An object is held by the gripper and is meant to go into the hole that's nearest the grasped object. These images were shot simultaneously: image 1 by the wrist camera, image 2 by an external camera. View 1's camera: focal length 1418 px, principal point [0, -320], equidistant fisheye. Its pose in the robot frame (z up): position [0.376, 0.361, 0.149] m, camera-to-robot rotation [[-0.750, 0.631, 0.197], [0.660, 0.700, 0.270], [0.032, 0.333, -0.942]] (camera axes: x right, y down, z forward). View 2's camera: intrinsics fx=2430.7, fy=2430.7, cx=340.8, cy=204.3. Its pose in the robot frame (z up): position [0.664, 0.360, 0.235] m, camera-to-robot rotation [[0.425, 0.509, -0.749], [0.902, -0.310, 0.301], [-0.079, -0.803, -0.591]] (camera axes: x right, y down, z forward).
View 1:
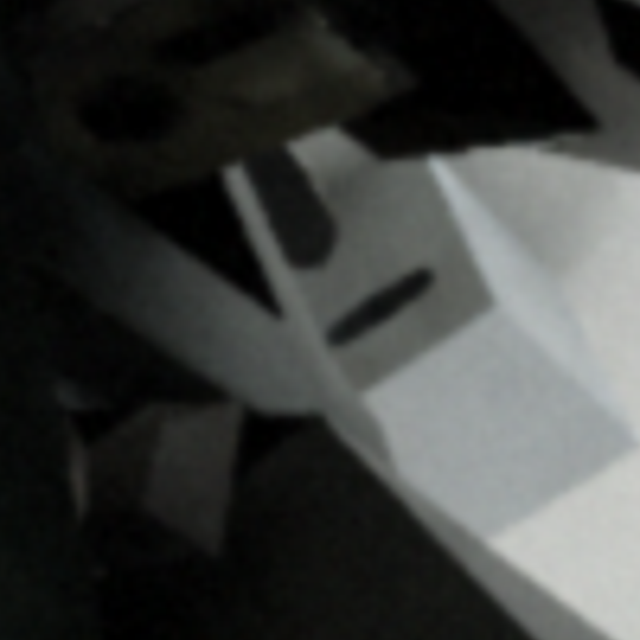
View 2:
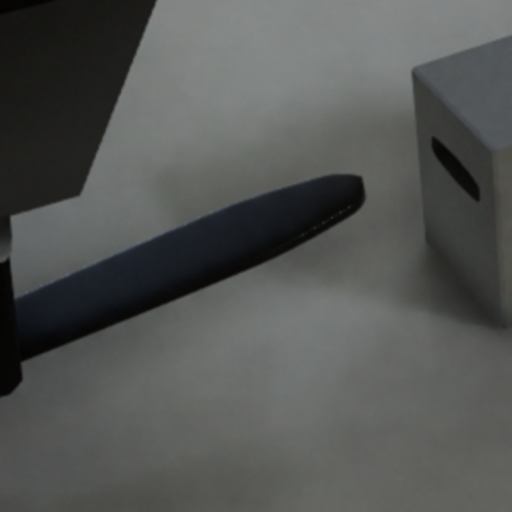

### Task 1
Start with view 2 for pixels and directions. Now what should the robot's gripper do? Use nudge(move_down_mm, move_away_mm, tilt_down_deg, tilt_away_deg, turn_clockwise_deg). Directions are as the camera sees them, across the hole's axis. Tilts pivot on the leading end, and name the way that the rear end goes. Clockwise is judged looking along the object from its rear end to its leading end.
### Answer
nudge(2.1, 0.8, -4, -2, 0)
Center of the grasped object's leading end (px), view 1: [321, 258]
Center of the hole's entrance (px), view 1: [379, 307]
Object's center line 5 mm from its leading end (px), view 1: [294, 232]
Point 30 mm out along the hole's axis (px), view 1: [222, 166]
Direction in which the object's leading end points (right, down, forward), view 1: [0.67, 0.72, 0.19]
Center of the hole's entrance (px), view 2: [455, 168]
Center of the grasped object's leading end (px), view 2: [363, 184]
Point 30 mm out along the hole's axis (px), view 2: [256, 237]
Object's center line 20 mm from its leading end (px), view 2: [231, 241]
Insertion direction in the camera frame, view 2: [0.90, -0.31, 0.30]
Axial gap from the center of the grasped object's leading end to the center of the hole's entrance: 13.6 mm
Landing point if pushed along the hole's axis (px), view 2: [452, 153]
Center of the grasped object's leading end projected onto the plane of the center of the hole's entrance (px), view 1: [388, 317]
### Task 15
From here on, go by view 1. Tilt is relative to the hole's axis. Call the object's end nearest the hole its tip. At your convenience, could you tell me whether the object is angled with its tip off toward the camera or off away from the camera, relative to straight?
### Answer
Toward
